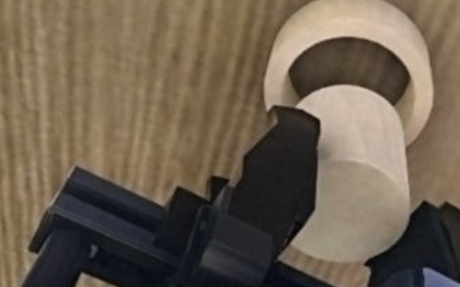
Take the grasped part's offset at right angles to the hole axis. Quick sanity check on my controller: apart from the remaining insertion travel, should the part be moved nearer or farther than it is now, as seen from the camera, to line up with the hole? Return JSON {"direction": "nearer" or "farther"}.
{"direction": "nearer"}
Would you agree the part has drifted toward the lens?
No
